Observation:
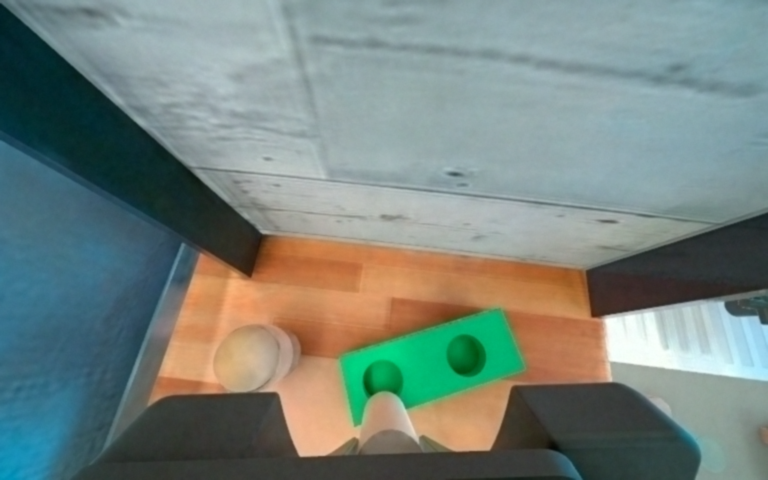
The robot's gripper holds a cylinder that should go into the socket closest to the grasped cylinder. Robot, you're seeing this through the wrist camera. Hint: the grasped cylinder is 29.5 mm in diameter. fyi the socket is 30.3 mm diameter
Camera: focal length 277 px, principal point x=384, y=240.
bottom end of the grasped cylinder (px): x=384, y=415
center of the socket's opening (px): x=382, y=381
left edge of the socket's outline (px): x=362, y=381
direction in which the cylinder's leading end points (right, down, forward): [-0.03, 0.34, 0.94]
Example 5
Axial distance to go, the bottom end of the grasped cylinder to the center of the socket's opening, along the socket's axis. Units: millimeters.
Unclear from nearly end-on: roughly 0 to 20 mm. A look from the side would help.
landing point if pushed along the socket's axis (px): x=384, y=413
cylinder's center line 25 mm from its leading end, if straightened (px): x=385, y=426
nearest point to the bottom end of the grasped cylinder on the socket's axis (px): x=382, y=382
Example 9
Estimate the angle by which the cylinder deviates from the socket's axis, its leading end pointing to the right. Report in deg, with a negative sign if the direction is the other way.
-1
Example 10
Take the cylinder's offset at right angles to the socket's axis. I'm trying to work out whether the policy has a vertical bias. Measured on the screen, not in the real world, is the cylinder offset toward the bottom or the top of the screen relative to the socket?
Bottom
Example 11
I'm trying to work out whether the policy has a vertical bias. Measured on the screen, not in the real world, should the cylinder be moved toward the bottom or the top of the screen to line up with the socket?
Top
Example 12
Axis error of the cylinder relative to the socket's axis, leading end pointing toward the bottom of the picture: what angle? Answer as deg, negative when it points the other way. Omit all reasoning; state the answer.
1
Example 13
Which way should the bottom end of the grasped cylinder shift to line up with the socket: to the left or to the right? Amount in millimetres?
1.2 mm left
